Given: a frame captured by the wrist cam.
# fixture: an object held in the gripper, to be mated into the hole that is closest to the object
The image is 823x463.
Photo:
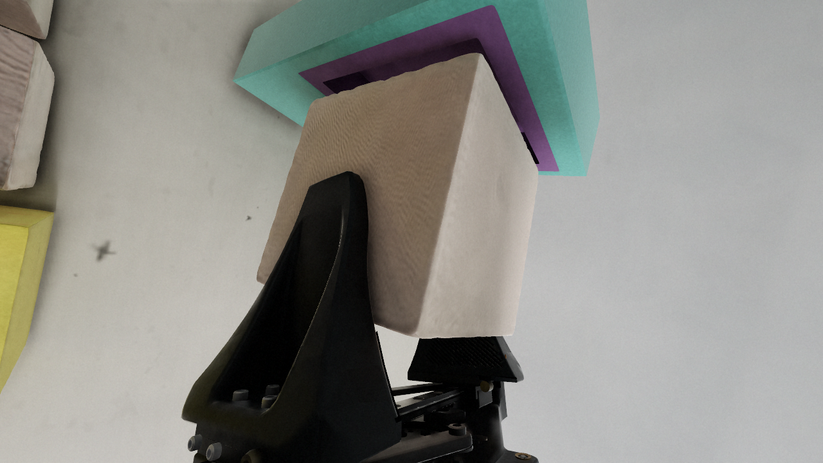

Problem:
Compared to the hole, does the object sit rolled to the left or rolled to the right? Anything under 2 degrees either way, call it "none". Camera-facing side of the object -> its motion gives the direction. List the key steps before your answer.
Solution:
Across its leading end, its midline runs from (370, 145) to (519, 125)
Matched to the hole, that would run from (372, 146) to (518, 124)
So it's rolled about 1° to the right
=> none

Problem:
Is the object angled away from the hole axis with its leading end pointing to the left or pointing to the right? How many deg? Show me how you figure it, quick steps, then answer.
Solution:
Leading end at (432, 137)
50 mm back along its center line: (409, 241)
If it were straight, that would be at (400, 239)
The difference has a component of 8.5 px to the right
At about 2.28 px/mm, that's 8.5 / 2.28 = 3.7 mm
Its tail end leans asin(3.7 / 50) = 4° that way, so its leading end points to the left
=> Left, 4 degrees

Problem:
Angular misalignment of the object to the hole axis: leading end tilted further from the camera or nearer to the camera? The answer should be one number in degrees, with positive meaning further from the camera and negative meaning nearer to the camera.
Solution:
3

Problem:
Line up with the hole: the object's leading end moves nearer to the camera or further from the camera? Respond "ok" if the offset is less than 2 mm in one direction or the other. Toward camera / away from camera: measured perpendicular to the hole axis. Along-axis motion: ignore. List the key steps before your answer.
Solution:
Leading end at (432, 137), hole at (435, 124)
Gap along the axis ≈ 9.4 mm
Pushed straight in, it lands at (438, 118)
Its miss has a component of 6.3 px nearer to the camera
Scale that way ≈ 1.07 px/mm
Offset = 6.3 / 1.07 = 5.9 mm
=> Further
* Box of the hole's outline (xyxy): [320, 37, 540, 164]
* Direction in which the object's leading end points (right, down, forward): [0.22, -0.96, 0.18]
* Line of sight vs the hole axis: 62 degrees
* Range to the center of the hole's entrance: 15.4 cm
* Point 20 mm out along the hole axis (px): (424, 162)
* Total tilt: 5 degrees
